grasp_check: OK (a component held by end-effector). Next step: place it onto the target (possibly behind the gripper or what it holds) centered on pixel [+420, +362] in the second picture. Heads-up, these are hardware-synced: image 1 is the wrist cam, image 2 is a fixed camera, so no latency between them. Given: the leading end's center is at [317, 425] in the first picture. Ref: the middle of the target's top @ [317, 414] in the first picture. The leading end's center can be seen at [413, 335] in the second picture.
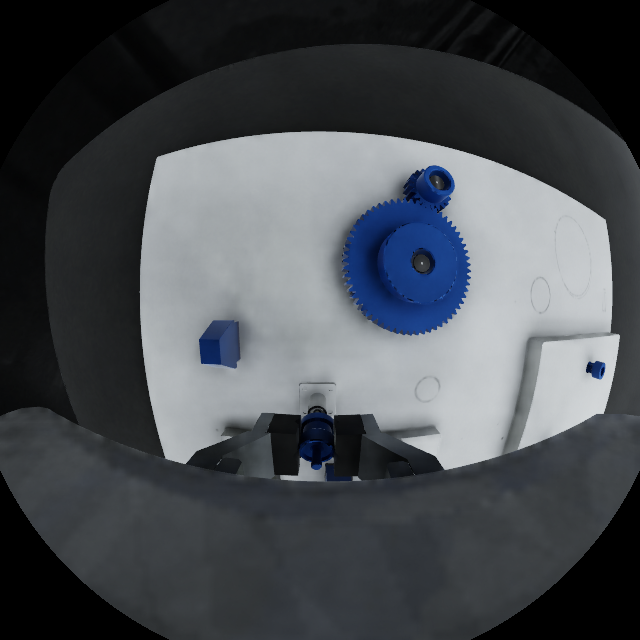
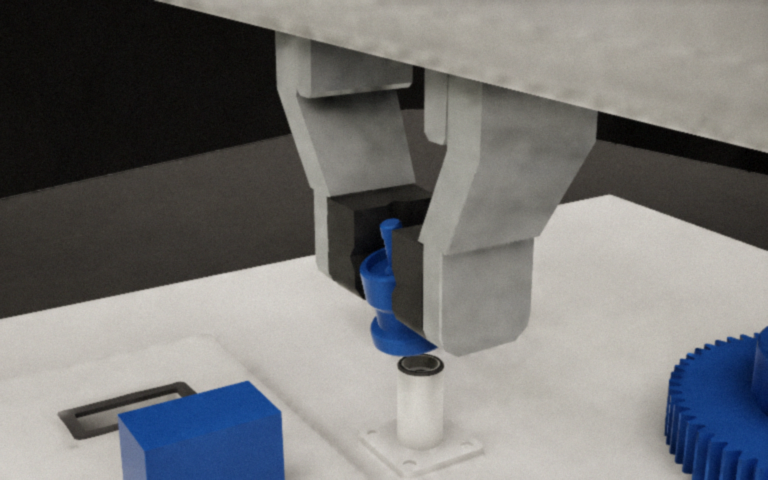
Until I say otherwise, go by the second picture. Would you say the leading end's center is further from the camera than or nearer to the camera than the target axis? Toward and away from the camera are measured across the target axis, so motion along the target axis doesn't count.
Nearer

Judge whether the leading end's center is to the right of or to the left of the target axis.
Left

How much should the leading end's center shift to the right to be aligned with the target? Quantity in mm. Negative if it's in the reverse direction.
1.3

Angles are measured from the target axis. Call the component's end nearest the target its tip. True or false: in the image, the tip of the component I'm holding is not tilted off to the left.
True

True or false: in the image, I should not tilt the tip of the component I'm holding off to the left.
False

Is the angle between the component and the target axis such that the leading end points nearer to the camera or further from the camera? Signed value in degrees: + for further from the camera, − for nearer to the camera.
6.5

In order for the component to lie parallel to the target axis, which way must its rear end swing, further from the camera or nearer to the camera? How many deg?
6.5° further
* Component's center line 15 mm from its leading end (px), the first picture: [316, 451]
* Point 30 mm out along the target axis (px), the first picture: [315, 456]
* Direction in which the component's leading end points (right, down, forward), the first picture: [0.01, -0.30, 0.95]
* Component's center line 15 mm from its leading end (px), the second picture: [398, 260]
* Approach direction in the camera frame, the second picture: [0.00, 0.94, 0.33]
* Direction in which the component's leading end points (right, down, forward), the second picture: [0.19, 0.89, 0.42]
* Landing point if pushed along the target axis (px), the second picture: [413, 365]
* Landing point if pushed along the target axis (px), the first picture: [317, 418]

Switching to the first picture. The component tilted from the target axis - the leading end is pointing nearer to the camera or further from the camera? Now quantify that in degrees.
12.4° nearer

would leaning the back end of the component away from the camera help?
no

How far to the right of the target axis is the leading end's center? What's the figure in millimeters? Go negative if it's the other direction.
0.3
